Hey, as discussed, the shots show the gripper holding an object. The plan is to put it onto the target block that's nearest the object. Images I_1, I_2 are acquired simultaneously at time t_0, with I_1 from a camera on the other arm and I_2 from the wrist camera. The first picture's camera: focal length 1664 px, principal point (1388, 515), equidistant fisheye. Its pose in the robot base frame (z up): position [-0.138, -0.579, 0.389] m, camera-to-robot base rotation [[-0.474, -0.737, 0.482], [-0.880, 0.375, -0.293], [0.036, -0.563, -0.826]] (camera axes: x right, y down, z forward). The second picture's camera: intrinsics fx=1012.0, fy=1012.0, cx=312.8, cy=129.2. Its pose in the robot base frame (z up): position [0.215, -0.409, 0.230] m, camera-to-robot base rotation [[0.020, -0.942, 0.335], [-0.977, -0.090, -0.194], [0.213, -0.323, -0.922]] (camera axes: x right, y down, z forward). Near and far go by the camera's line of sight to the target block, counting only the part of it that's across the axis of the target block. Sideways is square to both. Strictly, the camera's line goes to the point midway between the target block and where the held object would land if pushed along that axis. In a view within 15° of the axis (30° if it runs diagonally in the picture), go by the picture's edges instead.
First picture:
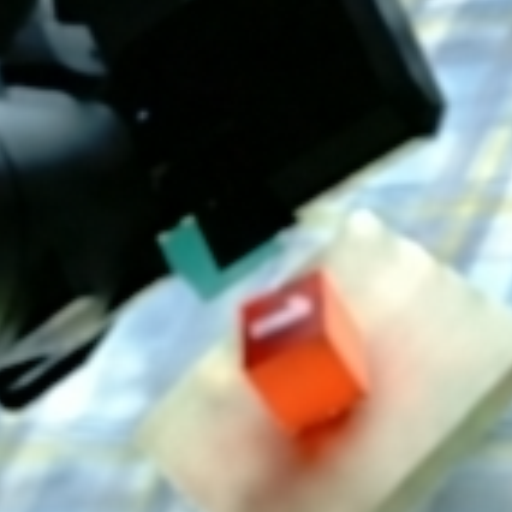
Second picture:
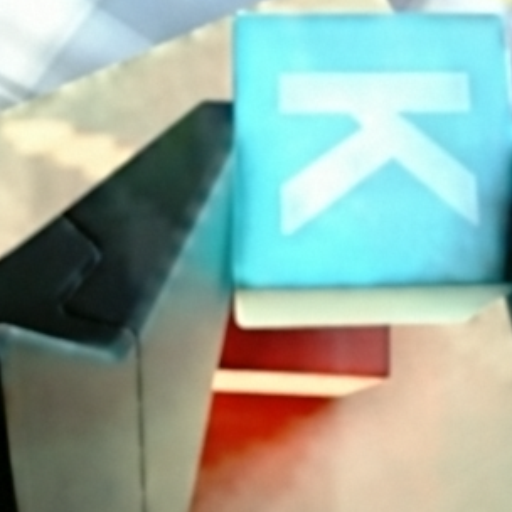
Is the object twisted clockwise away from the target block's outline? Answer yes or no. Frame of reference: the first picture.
No

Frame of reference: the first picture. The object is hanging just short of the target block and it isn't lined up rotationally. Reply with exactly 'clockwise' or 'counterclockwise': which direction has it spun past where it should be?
counterclockwise

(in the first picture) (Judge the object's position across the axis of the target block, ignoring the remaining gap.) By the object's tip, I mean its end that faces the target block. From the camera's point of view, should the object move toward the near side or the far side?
Toward the near side.

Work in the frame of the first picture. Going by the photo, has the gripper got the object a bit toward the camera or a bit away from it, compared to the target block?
A bit away from the camera, 3.0 mm.

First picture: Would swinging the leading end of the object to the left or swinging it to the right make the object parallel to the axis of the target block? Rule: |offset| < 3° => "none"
left

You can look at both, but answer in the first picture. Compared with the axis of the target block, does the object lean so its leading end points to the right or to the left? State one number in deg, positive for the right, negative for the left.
+9
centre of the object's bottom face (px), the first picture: (242, 245)
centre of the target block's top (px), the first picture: (281, 317)
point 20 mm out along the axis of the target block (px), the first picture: (251, 271)
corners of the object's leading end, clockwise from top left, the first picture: (201, 239), (278, 186), (286, 250), (206, 306)
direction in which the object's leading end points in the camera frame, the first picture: [0.09, 0.48, 0.87]
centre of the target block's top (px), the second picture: (299, 277)
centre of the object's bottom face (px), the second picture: (348, 211)
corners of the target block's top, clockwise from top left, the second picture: (208, 176), (392, 191), (393, 380), (196, 371)
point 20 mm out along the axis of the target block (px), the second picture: (329, 248)
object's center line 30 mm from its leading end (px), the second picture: (376, 143)
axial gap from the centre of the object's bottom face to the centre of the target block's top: 27.2 mm
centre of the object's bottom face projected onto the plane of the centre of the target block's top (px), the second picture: (305, 255)
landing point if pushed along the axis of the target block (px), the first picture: (282, 308)

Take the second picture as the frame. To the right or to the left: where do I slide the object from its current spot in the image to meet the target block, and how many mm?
To the left, 0.9 mm

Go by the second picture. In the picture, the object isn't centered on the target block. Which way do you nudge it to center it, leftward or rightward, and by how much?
Leftward, 0.9 mm
